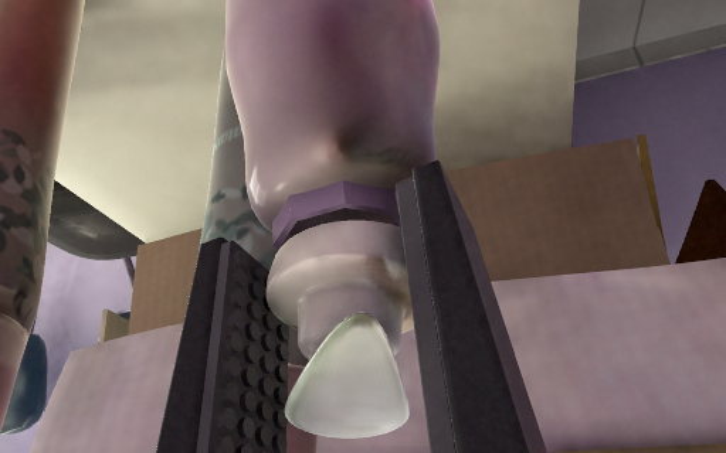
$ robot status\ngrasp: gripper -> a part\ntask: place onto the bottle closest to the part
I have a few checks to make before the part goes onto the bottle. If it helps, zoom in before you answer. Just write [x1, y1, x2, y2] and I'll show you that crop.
[190, 113, 530, 453]
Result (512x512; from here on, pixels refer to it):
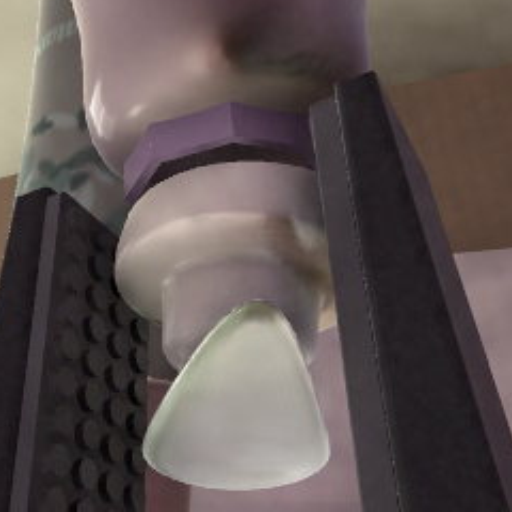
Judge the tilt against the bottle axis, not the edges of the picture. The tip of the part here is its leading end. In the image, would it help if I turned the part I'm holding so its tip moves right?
No
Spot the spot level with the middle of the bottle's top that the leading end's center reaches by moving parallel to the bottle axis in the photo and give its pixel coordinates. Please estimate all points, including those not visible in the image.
[247, 199]
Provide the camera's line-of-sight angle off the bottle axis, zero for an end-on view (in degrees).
62.4°
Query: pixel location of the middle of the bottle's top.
[232, 193]
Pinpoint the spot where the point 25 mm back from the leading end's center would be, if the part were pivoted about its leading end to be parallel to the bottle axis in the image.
[270, 440]
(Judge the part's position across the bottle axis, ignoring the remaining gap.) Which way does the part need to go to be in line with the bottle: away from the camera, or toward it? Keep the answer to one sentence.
It needs to go toward the camera.
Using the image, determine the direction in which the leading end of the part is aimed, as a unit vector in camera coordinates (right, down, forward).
[0.00, -0.78, 0.63]
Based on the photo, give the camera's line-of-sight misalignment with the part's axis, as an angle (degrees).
55.7°
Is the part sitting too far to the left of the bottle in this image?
No
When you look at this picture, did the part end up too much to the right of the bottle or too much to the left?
right
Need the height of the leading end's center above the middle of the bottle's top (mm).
4.9 mm
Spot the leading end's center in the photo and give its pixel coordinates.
[251, 234]
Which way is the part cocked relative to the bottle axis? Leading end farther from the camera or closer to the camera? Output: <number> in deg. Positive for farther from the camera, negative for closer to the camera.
9.8
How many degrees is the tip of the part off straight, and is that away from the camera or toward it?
9.8°, away from the camera
